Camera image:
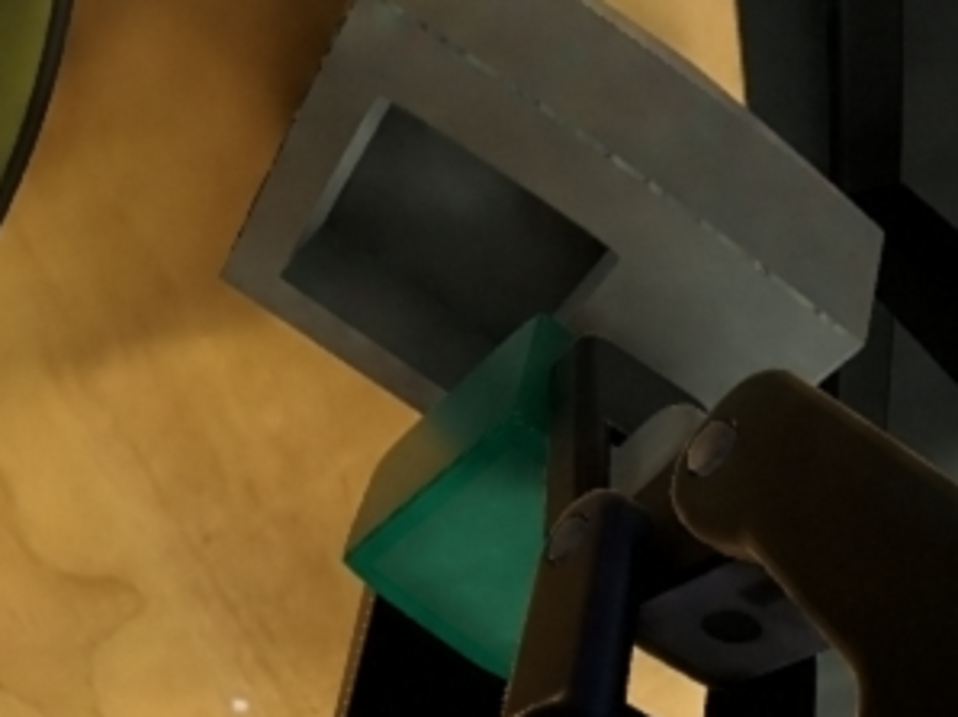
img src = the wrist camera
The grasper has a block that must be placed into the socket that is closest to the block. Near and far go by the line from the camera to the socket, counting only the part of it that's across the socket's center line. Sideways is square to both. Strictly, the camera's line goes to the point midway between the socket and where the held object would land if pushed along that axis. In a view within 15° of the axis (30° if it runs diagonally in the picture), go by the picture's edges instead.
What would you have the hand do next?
Tilt the block's back end 7 deg left and 18 deg to the far side, pivoting on its leading end. Roll it 11 deg counterclockwise, as seen from its back end. Move the block 25.6 mm left and 16.0 mm to the near side. Then push it straight in.

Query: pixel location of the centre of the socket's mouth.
(437, 267)

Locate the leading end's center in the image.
(543, 459)

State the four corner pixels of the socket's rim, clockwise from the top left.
(380, 88), (626, 259), (484, 417), (277, 277)

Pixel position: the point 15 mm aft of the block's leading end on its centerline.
(535, 522)

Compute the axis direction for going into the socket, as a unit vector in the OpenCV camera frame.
[0.35, -0.70, 0.63]

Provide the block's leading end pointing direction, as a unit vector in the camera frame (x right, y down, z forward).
[0.11, -0.56, 0.82]

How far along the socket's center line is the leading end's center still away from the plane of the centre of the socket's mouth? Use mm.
6.6 mm

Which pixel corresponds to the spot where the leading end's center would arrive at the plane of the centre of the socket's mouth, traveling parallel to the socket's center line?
(558, 428)

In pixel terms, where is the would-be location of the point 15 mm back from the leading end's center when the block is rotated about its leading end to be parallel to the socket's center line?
(507, 537)
